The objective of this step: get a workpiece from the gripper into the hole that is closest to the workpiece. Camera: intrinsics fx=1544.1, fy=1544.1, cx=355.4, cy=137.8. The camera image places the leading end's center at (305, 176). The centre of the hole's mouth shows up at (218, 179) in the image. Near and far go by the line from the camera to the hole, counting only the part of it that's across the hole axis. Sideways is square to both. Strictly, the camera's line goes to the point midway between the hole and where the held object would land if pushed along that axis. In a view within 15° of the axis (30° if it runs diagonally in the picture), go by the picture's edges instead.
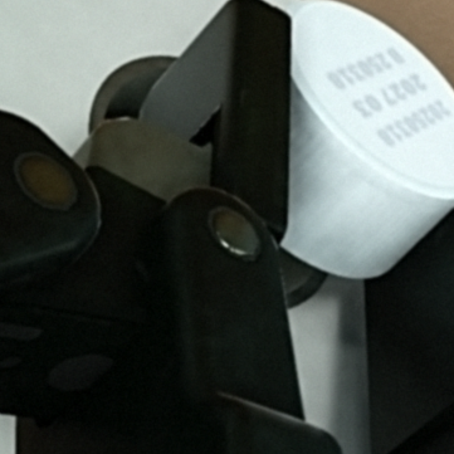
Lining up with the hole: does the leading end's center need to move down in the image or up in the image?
up
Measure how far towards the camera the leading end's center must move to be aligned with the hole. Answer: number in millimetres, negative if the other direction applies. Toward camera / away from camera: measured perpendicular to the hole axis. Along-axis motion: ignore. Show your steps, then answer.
Leading end at (305, 176), hole at (218, 179)
Gap along the axis ≈ 9.0 mm
Pushed straight in, it lands at (261, 214)
Its miss has a component of 9.5 px away from the camera
Scale that way ≈ 5.23 px/mm
Offset = 9.5 / 5.23 = 1.8 mm
So: 1.8
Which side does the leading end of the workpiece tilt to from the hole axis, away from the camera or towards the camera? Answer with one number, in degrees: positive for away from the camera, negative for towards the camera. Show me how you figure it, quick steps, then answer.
If it were straight, the workpiece would be seen about 53° from end-on
It's seen about 59° from end-on
Its back end leans 59 - 53 = 6° away from the camera, so its leading end points towards the camera
So: -6
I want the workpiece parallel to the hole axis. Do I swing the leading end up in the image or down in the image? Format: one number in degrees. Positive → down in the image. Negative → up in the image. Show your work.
Leading end at (305, 176)
10 mm back along its center line: (357, 123)
If it were straight, that would be at (358, 132)
The difference has a component of 7.0 px up in the image
At about 8.62 px/mm, that's 7.0 / 8.62 = 0.8 mm
Its back end leans asin(0.8 / 10) = 5° that way, so its leading end points down in the image
So: -5
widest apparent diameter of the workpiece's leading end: 249 px
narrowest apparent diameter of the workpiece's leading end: 128 px
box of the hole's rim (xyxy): [102, 68, 323, 298]
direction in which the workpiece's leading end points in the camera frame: [-0.61, 0.63, 0.48]
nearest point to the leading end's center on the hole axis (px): (261, 140)
